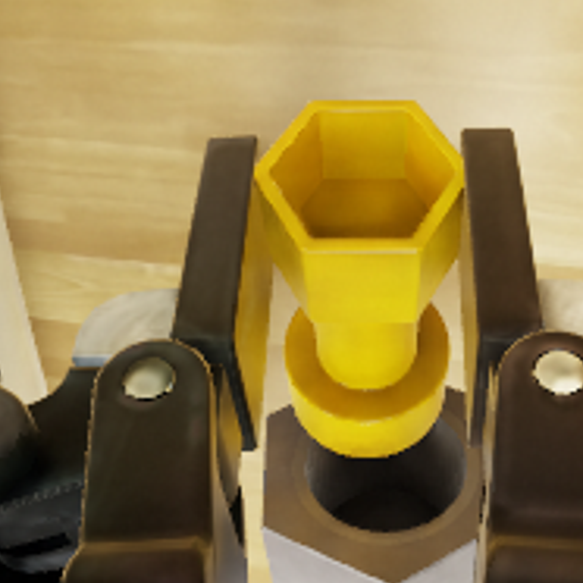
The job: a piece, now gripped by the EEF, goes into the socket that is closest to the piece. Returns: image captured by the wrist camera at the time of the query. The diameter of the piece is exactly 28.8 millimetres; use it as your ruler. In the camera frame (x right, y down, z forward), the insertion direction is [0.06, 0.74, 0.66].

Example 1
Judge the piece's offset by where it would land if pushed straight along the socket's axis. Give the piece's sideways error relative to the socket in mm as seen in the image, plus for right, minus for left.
-3.2 mm

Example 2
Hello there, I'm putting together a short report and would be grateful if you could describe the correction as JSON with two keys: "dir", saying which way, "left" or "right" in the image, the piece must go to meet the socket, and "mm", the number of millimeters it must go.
{"dir": "right", "mm": 3.2}

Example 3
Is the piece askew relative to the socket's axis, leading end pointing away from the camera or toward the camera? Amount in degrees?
Away, 16 degrees

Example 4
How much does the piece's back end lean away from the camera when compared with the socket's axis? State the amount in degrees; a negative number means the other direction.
-16

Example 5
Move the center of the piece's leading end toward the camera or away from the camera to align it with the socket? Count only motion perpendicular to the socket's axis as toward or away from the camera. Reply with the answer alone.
Toward

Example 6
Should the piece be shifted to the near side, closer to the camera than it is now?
Yes
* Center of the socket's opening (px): [386, 463]
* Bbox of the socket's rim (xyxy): [305, 402, 466, 532]
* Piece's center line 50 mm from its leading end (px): [364, 237]
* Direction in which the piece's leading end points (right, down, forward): [0.06, 0.54, 0.84]
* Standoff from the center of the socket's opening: 7.3 mm
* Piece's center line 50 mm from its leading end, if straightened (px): [360, 170]
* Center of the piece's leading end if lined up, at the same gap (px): [386, 440]
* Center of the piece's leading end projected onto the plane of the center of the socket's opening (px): [368, 411]
